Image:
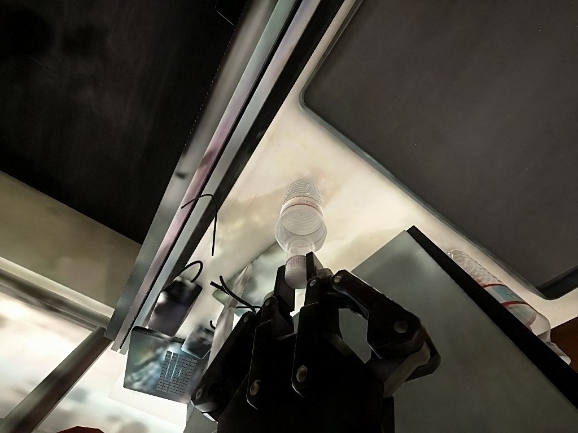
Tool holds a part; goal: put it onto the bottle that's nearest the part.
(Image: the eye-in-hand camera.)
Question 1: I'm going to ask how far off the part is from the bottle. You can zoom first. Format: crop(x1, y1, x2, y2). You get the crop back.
crop(260, 210, 360, 310)
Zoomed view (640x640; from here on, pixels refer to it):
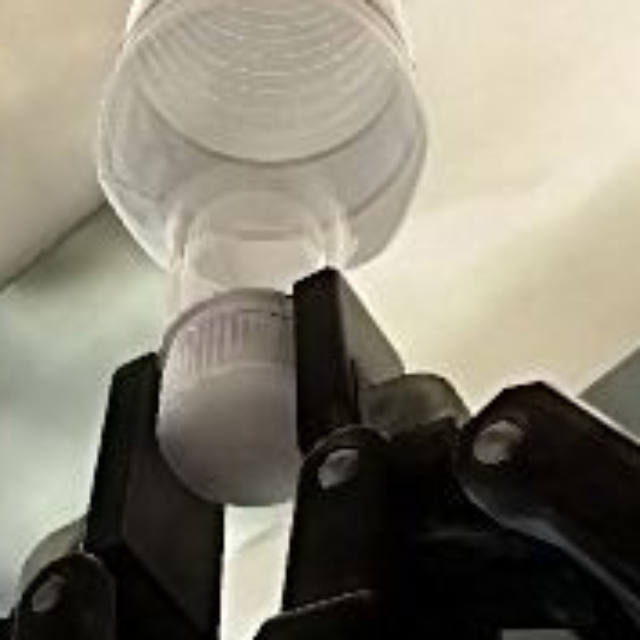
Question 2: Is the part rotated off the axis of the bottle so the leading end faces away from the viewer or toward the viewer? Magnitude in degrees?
0°
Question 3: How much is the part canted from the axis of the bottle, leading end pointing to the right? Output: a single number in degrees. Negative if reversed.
-1
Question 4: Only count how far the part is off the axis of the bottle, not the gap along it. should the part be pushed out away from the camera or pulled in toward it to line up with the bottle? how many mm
pulled in toward the camera, 3.7 mm
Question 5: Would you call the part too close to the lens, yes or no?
No
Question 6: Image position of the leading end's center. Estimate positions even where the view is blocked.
(251, 362)
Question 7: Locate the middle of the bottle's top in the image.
(252, 298)
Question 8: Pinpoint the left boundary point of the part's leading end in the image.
(157, 357)
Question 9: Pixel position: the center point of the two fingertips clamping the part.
(256, 360)
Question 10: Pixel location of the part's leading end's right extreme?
(346, 366)
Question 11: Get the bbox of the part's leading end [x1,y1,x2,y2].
[158, 285, 346, 434]
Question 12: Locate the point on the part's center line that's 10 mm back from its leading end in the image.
(251, 408)
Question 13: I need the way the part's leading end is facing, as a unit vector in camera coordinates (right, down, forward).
[0.05, -0.43, 0.90]
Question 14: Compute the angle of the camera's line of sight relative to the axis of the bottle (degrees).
36
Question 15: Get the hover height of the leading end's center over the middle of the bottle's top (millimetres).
10.4
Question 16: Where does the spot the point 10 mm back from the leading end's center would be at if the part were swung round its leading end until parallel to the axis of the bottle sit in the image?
(249, 408)
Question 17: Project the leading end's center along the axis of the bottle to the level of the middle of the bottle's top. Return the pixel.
(253, 318)
